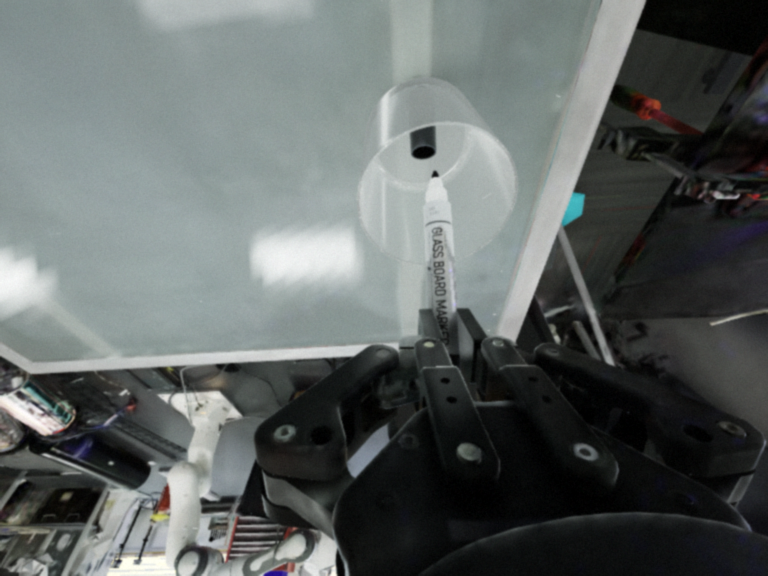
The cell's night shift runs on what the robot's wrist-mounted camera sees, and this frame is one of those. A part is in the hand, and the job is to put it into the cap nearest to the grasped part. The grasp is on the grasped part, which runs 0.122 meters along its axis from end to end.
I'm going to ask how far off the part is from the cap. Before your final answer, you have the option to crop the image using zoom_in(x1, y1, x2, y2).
zoom_in(380, 130, 480, 230)
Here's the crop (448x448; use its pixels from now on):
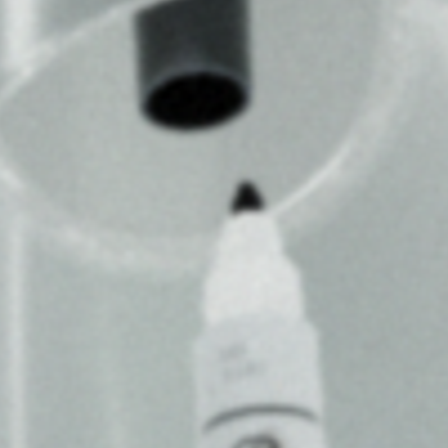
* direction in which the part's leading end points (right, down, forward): [-0.01, -0.96, 0.27]
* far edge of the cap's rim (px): (197, 128)
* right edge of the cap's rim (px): (245, 95)
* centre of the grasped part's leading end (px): (246, 183)

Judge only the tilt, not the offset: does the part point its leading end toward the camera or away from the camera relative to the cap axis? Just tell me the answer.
away

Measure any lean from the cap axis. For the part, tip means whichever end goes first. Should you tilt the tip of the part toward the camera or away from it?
toward
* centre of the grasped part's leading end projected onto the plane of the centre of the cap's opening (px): (241, 105)
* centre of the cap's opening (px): (195, 101)

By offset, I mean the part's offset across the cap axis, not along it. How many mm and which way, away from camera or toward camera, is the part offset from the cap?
2.2 mm away from the camera.

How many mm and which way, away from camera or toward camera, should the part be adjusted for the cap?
2.2 mm toward the camera.
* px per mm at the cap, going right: 7.5

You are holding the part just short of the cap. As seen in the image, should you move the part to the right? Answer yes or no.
No

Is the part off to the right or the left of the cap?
It's off to the right.
